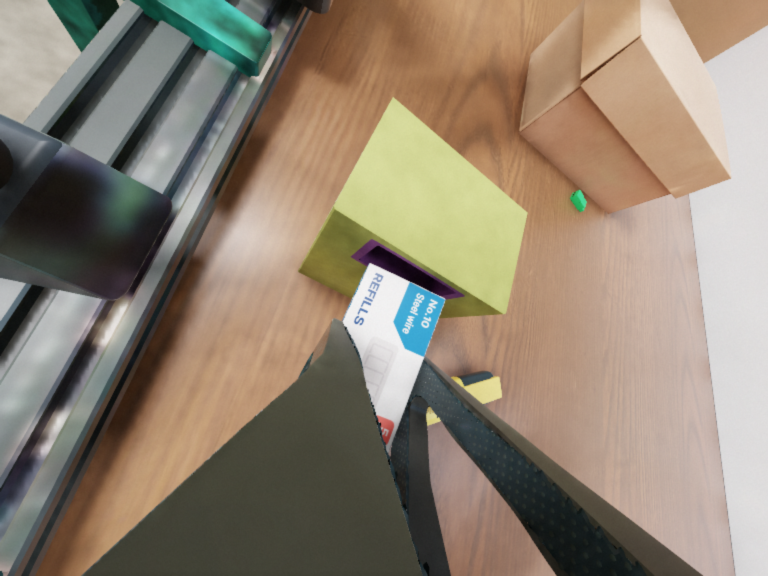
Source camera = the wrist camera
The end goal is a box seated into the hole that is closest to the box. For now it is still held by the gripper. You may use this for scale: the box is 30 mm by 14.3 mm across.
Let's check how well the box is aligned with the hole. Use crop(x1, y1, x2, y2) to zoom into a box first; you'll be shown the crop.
crop(330, 190, 550, 410)
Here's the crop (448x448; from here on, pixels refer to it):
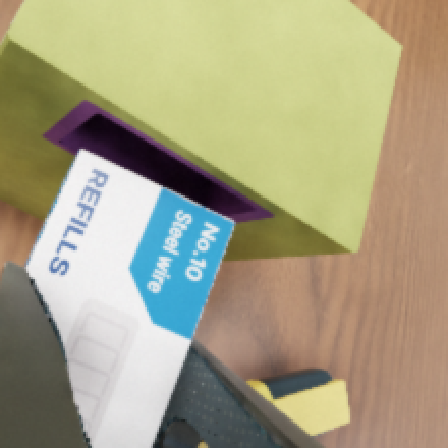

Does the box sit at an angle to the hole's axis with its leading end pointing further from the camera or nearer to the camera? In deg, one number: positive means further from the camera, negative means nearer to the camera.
-6

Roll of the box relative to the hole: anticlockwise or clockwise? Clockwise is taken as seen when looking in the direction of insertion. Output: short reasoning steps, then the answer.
Across its leading end, its midline runs from (75, 156) to (221, 225)
Matched to the hole, that would run from (79, 152) to (212, 226)
So it's rolled about 13° anticlockwise
Answer: anticlockwise

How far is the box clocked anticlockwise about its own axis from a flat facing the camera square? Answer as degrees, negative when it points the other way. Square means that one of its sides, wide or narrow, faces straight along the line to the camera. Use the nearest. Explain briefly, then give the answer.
Across its leading end, its midline runs from (75, 156) to (221, 225)
Square to the camera, that would run from (74, 160) to (226, 223)
So it's rolled about 11° clockwise
Answer: -11

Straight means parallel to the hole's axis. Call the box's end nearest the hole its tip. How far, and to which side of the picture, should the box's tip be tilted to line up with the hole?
2° to the left

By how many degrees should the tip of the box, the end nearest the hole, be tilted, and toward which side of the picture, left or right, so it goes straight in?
2° to the left

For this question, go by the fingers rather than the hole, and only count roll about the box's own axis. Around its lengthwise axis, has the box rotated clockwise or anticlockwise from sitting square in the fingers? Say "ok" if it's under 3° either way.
anticlockwise

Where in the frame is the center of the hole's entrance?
(155, 174)

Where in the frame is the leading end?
(149, 191)

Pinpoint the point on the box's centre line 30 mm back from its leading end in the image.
(83, 348)

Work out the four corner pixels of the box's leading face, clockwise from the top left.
(81, 146), (237, 221), (206, 229), (70, 164)

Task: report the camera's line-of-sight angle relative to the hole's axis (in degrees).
67°

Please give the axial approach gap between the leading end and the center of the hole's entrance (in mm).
3.7 mm

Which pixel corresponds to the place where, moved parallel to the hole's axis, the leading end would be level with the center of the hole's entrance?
(156, 174)
